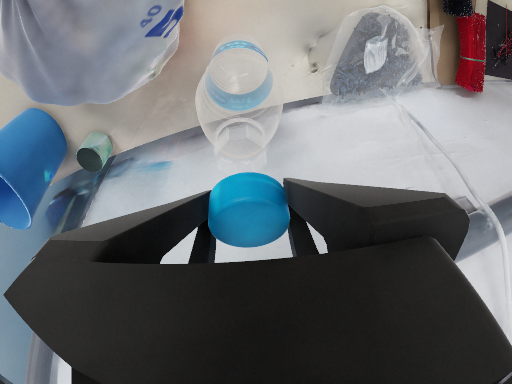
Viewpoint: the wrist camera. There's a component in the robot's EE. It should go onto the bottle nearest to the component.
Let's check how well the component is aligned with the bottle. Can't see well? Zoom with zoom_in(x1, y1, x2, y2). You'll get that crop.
zoom_in(170, 110, 340, 280)
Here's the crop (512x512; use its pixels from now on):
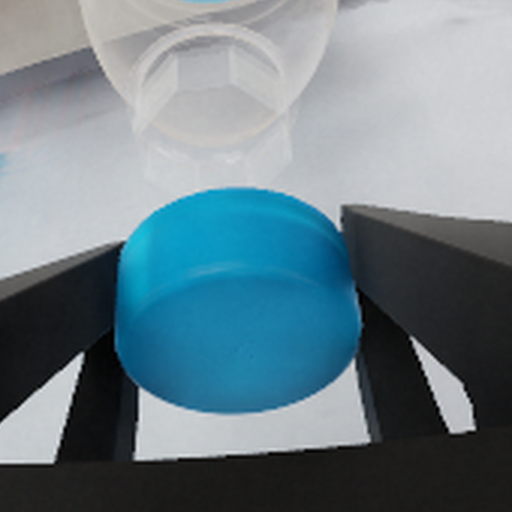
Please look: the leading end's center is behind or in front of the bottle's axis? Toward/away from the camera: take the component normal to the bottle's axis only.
Behind
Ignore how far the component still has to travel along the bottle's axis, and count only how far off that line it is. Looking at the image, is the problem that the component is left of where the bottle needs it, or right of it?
It's right of it.
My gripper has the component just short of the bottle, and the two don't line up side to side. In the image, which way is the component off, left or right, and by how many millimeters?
Right, 2.1 mm
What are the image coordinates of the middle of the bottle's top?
(214, 145)
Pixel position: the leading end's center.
(234, 273)
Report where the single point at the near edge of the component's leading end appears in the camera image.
(230, 184)
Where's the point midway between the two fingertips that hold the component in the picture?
(237, 264)
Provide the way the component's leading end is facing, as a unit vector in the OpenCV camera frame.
[-0.07, -0.71, 0.71]
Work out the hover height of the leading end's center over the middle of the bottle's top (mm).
26.2 mm
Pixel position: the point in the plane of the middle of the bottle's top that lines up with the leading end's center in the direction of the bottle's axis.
(227, 157)
